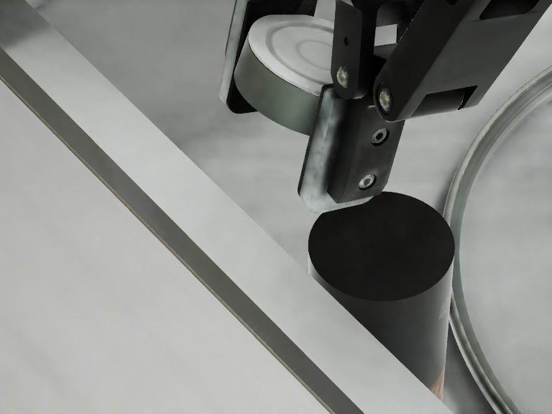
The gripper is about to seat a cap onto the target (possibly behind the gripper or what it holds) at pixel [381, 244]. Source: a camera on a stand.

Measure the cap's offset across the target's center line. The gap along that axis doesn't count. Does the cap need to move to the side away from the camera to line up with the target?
No

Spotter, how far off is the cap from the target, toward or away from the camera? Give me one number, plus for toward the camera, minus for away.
-16.9 mm

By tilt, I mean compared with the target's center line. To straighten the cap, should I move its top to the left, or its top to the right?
Top to the left

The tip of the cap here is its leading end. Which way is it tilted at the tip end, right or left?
left

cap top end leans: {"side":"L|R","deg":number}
{"side":"R","deg":18.9}

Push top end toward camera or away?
toward

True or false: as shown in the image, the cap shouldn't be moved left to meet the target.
True
